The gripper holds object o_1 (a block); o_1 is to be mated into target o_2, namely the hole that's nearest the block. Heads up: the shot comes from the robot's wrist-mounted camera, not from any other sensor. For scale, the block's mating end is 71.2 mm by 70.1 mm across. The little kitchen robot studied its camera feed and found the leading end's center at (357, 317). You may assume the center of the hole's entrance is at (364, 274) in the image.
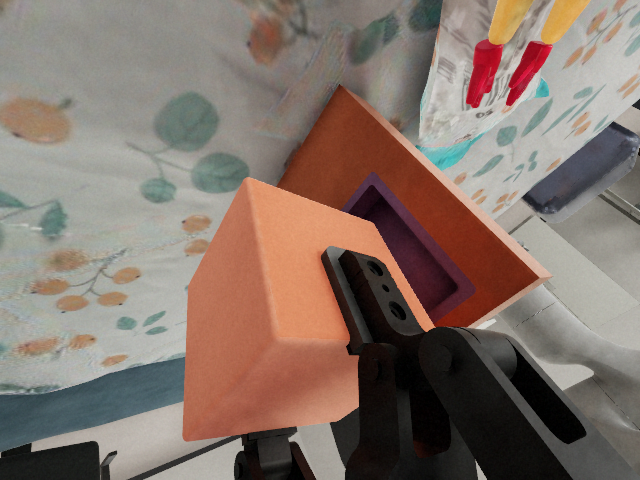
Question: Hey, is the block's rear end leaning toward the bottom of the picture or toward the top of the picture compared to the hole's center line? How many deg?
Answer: up, 11 degrees
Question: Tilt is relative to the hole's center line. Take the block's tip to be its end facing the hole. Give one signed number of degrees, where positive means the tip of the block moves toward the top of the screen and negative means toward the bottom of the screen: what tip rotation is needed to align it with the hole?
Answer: 11
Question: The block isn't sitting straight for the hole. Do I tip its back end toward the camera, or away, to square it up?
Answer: Toward
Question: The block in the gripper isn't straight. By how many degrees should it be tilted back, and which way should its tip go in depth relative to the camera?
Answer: 7°, tip away from the camera
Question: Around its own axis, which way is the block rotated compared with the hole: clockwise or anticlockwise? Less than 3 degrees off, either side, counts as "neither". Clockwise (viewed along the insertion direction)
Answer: neither
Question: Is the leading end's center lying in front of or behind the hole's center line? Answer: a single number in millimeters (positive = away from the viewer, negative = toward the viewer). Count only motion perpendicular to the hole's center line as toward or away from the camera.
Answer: -5.1
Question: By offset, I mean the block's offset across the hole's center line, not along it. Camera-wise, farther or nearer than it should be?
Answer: Nearer
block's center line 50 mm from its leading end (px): (267, 307)
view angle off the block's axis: 47 degrees
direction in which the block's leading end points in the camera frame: [0.80, 0.23, 0.55]
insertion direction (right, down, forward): [0.71, 0.07, 0.70]
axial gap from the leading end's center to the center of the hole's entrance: 17.6 mm
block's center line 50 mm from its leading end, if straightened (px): (275, 333)
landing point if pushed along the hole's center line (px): (377, 314)
